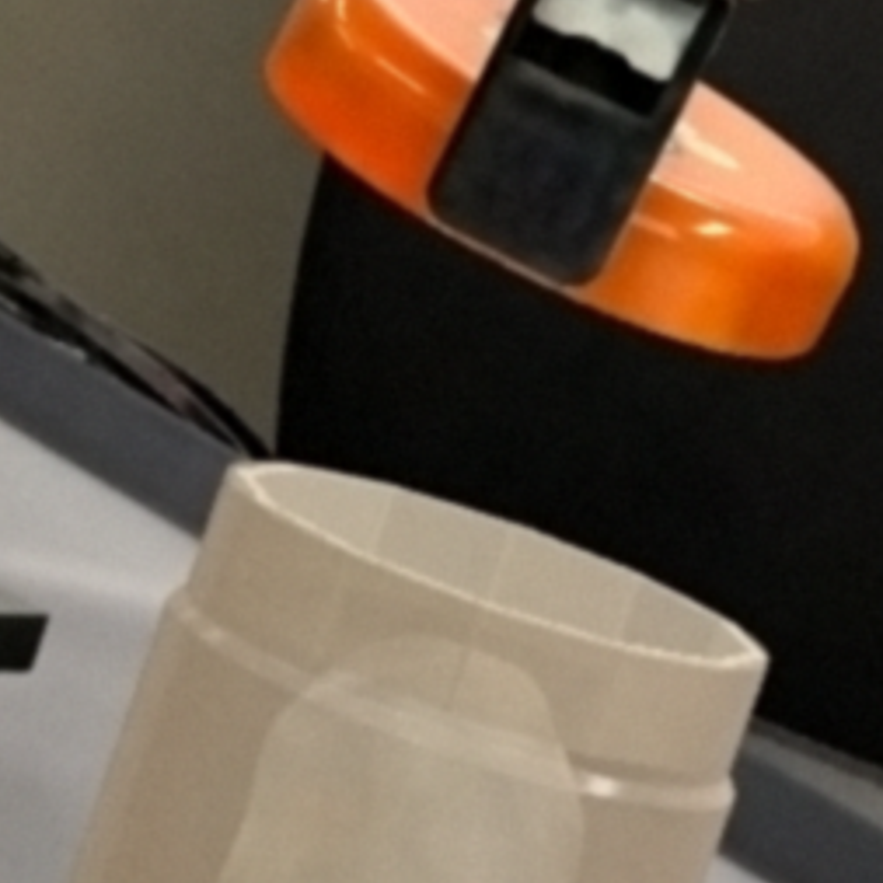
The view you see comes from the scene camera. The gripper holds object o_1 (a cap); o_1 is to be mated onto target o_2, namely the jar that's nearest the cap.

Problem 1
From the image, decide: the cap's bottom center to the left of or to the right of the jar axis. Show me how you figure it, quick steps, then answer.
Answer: Bottom at [540, 203], jar at [502, 562]
Gap along the axis ≈ 40.6 mm
Pushed straight on, it lands at [427, 527]
Its miss has a component of 82.4 px to the left
Scale that way ≈ 8.54 px/mm
Offset = 82.4 / 8.54 = 9.6 mm
So: Left
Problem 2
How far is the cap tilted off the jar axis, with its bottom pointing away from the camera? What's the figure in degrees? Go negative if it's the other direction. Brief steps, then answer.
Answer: If it were straight, the cap would be seen about 84° from end-on
It's seen about 77° from end-on
Its top leans 84 - 77 = 7° nearer to the camera, so its bottom points further from the camera
So: 7
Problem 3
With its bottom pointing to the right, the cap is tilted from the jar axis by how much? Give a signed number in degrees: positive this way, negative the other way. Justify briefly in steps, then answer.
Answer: Bottom at [540, 203]
10 mm back along its center line: [579, 128]
If it were straight, that would be at [569, 122]
The difference has a component of 11.9 px to the right
At about 8.6 px/mm, that's 11.9 / 8.6 = 1.4 mm
Its top leans asin(1.4 / 10) = 8° that way, so its bottom points to the left
So: -8
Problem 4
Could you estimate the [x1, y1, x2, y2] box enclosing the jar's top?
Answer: [240, 464, 759, 663]
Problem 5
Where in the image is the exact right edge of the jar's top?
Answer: [765, 654]
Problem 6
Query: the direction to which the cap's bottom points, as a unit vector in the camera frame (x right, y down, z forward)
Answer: [-0.45, 0.85, 0.26]
